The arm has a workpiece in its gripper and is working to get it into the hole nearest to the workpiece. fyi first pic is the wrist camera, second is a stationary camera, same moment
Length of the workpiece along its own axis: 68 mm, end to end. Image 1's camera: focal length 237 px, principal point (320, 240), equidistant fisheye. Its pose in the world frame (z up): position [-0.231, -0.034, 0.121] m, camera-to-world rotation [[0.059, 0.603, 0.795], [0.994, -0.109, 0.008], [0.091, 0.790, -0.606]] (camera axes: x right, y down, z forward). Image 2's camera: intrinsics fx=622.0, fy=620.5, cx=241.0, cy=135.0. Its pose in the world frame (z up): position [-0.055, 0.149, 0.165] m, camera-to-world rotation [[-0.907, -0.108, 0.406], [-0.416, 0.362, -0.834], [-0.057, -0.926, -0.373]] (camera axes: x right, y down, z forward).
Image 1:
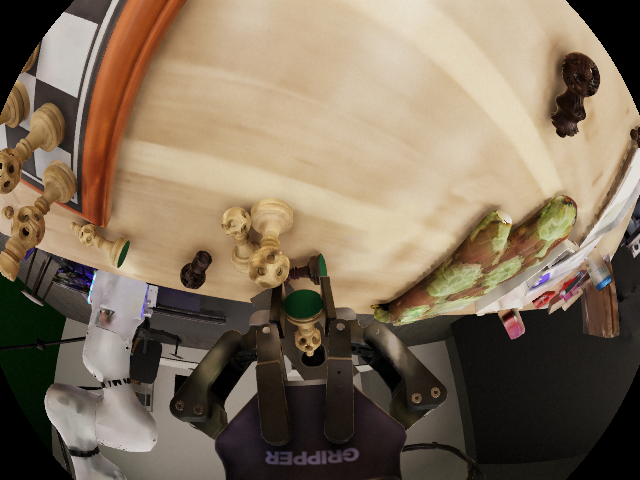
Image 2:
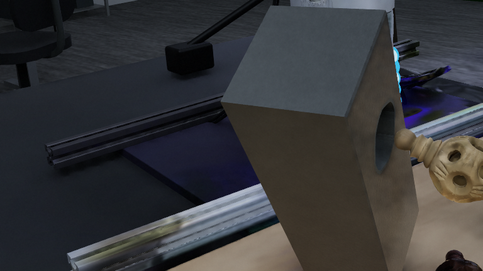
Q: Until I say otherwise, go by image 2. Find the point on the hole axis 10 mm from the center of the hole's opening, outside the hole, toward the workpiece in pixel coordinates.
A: (414, 140)
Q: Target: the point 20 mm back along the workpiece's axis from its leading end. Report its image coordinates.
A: (450, 161)
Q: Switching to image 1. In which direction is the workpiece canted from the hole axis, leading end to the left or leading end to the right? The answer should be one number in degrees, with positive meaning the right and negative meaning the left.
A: +3
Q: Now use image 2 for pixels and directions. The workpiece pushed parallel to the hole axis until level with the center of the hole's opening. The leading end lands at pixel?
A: (387, 134)
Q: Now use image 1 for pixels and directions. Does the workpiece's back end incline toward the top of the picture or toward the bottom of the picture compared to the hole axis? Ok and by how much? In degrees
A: 21° up
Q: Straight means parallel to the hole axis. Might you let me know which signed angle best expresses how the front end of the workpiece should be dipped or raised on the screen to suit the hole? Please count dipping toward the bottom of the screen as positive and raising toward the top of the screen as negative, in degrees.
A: -21°
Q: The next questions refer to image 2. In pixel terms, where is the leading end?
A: (395, 135)
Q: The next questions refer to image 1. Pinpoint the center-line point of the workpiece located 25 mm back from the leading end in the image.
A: (307, 338)
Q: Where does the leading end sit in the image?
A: (309, 354)
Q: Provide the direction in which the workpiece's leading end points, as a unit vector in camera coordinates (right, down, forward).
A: [0.05, 0.85, 0.52]
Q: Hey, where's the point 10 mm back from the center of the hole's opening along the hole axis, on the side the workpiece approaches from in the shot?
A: (312, 352)
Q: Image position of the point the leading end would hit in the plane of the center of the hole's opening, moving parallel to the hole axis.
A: (310, 354)
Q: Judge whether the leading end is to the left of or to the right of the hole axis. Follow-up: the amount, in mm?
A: 2.6 mm left
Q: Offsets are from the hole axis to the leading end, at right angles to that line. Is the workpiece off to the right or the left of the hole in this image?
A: The left
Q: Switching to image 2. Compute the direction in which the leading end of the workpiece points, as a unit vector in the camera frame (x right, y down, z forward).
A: [-0.85, -0.45, 0.28]
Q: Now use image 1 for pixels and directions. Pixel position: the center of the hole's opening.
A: (312, 354)
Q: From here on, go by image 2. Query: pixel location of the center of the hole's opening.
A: (385, 136)
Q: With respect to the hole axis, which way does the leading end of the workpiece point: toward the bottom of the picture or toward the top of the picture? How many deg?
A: 19° up
